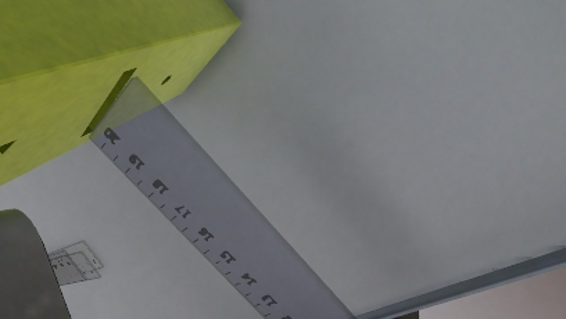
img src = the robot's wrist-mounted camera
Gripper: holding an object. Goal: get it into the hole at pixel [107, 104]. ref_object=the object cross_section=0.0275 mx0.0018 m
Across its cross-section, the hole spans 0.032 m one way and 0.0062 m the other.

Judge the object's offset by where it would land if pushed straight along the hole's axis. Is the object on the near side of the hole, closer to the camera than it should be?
Yes
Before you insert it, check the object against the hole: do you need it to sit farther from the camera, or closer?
Farther
